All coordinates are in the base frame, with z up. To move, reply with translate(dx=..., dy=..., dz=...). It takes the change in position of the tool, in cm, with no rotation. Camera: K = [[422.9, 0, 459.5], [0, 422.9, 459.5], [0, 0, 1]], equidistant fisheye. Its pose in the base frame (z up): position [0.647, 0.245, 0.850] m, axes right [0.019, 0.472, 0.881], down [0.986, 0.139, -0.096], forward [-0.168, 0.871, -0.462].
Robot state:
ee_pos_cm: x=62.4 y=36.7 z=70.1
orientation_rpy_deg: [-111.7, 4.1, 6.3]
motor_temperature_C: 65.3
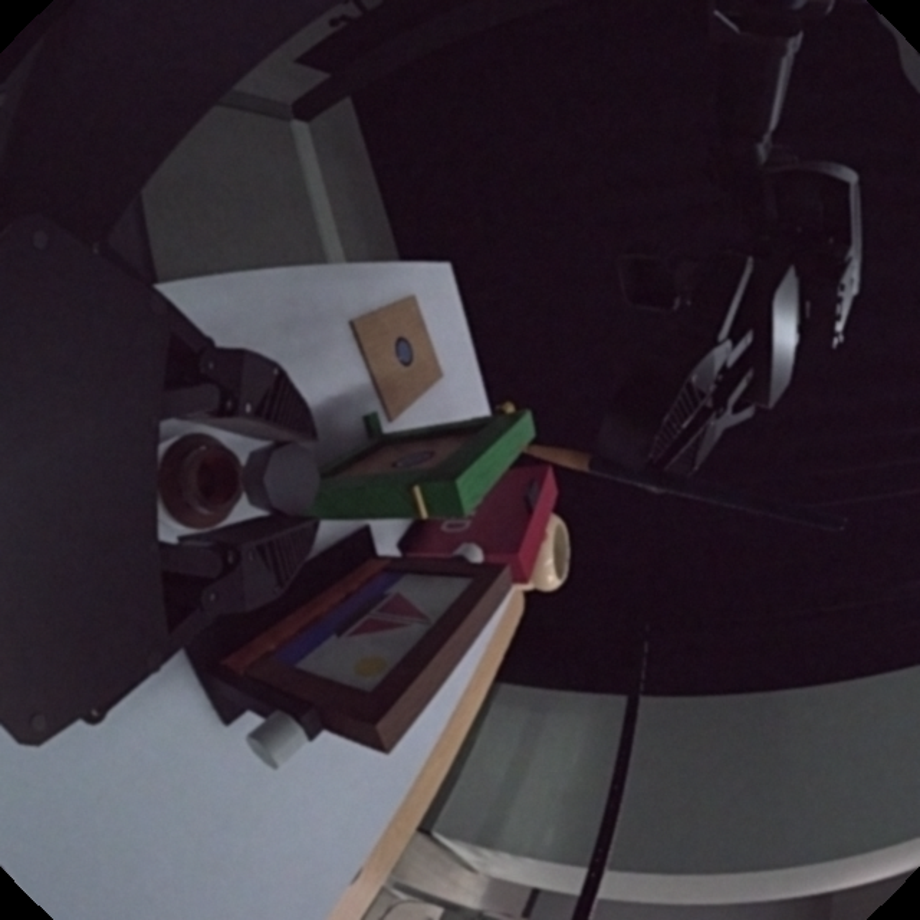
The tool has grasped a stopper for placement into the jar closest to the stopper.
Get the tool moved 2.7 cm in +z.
translate(dx=0.0, dy=0.0, dz=2.7)

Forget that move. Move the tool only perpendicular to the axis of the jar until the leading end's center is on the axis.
translate(dx=0.0, dy=-0.9, dz=0.0)

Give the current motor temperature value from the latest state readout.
65.3 C
